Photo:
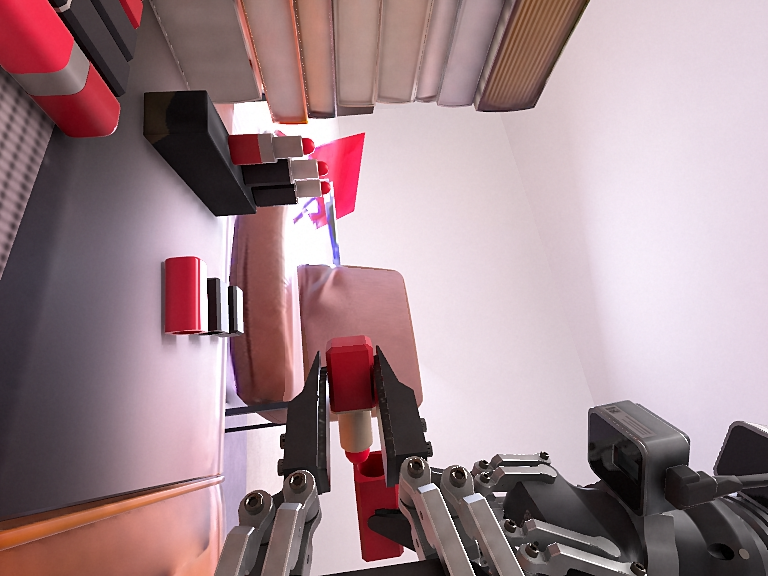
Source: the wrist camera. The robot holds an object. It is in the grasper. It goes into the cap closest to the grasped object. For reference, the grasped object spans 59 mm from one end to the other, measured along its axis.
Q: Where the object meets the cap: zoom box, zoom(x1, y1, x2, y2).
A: zoom(250, 370, 410, 530)
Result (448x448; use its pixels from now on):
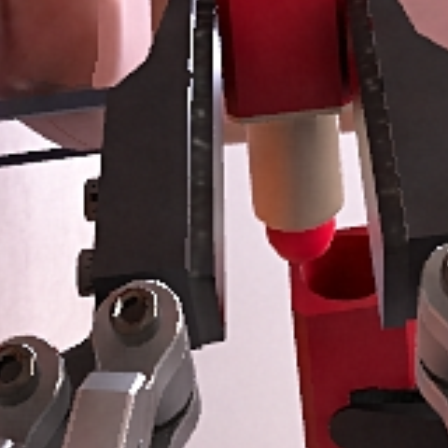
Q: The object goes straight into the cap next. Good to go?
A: Not yet. Swing the object's back end 5° nearer to the camera, pivoting on its leading end. Move the object 7.7 mm to the right. Then guide it straight in.
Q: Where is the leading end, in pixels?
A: (303, 254)
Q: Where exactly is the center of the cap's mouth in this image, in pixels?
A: (349, 266)
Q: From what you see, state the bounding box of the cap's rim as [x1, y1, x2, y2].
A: [301, 234, 397, 300]
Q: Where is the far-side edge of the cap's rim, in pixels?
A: (345, 234)
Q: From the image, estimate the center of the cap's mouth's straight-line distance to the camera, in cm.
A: 20.0 cm
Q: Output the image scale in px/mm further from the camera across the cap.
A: 3.9
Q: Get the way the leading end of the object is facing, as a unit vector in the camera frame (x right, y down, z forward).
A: [0.06, 0.99, 0.15]
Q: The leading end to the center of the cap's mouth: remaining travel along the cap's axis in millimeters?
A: 3.3 mm
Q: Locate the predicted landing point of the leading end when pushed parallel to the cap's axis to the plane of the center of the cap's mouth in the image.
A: (304, 271)
